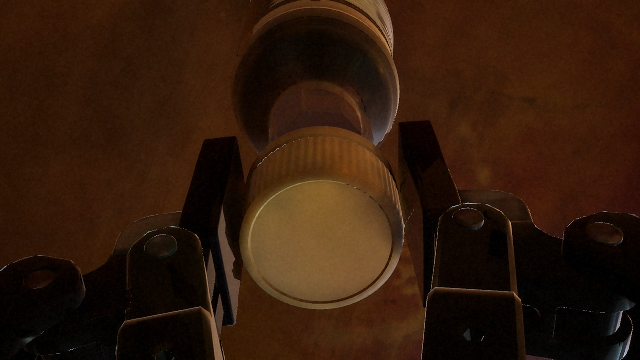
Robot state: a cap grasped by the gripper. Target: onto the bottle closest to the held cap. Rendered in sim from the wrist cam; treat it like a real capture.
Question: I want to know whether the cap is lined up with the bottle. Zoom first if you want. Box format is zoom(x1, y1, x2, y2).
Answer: zoom(190, 50, 420, 280)
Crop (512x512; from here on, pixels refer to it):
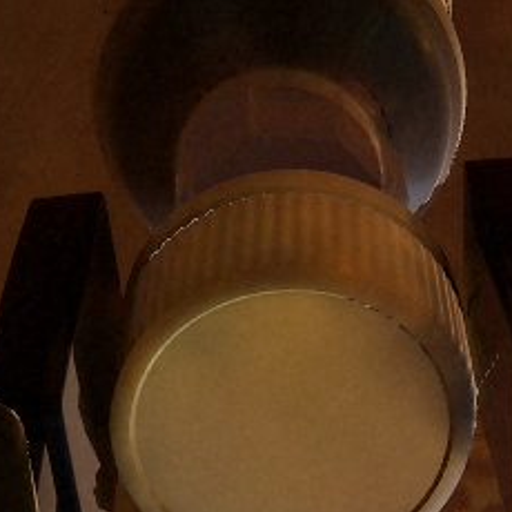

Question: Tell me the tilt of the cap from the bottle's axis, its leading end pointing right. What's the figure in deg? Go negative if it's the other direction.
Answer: 0

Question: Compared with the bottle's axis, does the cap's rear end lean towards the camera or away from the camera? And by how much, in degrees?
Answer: 6° away

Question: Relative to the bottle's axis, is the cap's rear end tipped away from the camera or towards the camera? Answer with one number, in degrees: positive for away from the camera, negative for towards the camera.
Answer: 6
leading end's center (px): [291, 326]
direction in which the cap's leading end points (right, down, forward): [-0.01, -0.47, 0.88]

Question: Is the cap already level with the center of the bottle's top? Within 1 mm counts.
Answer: no
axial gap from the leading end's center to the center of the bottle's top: 25.4 mm

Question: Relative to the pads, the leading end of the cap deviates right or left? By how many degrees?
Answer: 0°
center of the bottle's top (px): [289, 236]
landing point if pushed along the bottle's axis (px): [288, 236]
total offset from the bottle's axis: 0.1 mm
